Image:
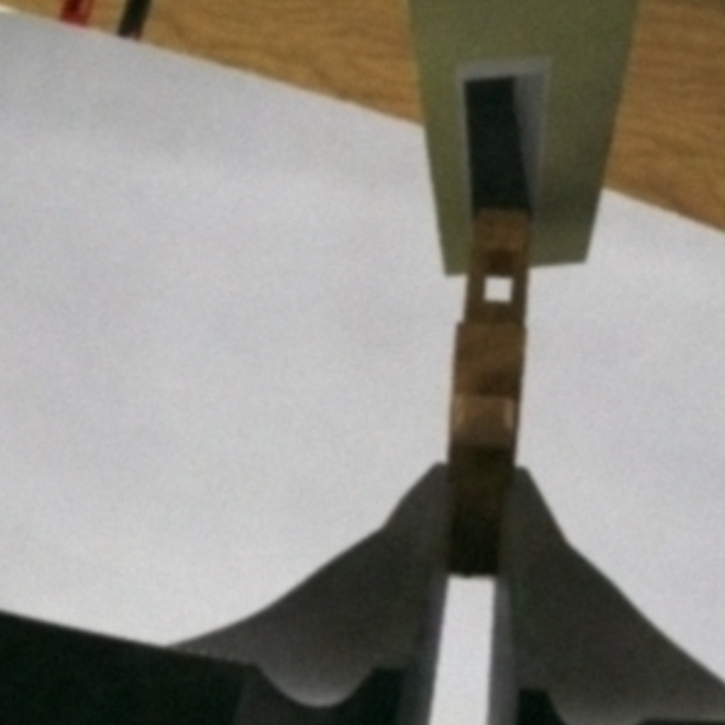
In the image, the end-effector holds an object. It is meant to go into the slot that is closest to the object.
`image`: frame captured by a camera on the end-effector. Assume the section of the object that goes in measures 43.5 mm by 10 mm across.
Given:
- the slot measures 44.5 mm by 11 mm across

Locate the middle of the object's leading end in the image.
x=503, y=223
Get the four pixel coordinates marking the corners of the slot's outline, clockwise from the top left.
x=463, y=80, x=543, y=73, x=533, y=223, x=472, y=229
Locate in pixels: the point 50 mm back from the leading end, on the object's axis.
x=478, y=511
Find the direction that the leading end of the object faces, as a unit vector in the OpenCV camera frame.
[0.09, -0.94, 0.32]
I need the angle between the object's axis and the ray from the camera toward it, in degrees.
64°
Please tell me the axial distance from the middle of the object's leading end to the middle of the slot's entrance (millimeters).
2.2 mm
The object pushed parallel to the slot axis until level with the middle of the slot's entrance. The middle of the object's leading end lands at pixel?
x=501, y=212
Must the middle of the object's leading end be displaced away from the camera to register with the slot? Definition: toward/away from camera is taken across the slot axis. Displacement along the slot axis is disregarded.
No
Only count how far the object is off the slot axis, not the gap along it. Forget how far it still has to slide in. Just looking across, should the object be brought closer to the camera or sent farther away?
closer
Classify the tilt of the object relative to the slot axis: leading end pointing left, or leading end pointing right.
Right
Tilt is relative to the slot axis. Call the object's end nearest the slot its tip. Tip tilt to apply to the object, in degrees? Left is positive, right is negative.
+11°
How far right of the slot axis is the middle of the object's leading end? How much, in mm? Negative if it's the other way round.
-1.5
